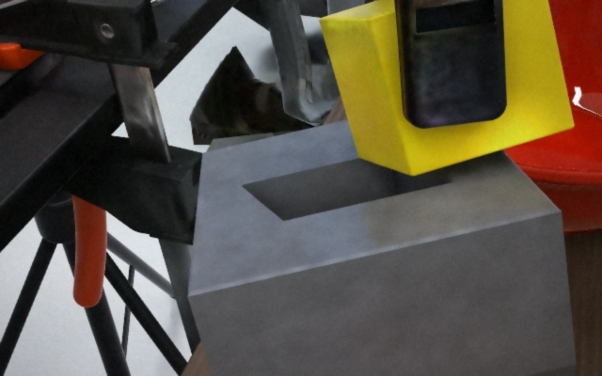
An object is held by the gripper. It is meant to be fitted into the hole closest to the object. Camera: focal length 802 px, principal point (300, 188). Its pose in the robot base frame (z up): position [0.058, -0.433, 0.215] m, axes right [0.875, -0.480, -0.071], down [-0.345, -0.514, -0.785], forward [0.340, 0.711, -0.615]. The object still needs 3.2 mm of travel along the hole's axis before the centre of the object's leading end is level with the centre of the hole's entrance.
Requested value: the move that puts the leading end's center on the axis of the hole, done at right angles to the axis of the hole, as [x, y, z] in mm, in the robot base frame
[-28.6, 10.9, -3.4]

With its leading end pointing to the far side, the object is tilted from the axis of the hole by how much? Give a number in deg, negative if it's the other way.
-4

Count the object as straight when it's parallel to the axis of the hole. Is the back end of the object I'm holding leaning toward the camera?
No.

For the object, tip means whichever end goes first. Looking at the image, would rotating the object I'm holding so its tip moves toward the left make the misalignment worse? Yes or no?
No

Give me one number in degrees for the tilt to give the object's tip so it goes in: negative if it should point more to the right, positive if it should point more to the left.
+5°

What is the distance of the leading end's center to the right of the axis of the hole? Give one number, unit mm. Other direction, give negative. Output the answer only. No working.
30.5

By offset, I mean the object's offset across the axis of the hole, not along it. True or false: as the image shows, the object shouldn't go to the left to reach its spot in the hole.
False

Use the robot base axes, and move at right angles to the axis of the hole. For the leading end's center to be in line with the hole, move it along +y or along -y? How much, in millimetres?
+y, 10.9 mm

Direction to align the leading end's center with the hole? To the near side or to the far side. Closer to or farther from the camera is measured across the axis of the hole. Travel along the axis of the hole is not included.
near side

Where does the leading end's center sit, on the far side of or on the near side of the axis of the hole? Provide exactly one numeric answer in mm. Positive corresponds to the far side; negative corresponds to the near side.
4.1

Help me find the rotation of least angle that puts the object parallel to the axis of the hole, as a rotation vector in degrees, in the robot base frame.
[6, 2, -1]

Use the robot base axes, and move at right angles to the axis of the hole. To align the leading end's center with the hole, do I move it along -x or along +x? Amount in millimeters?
-x, 28.6 mm

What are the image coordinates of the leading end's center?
(459, 144)

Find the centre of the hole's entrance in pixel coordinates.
(340, 183)

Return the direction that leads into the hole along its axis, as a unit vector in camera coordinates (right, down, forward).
[0.21, 0.90, 0.38]

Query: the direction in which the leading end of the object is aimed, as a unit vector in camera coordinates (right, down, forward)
[0.28, 0.91, 0.31]

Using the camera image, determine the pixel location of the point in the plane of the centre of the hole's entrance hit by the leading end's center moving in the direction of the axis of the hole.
(461, 155)
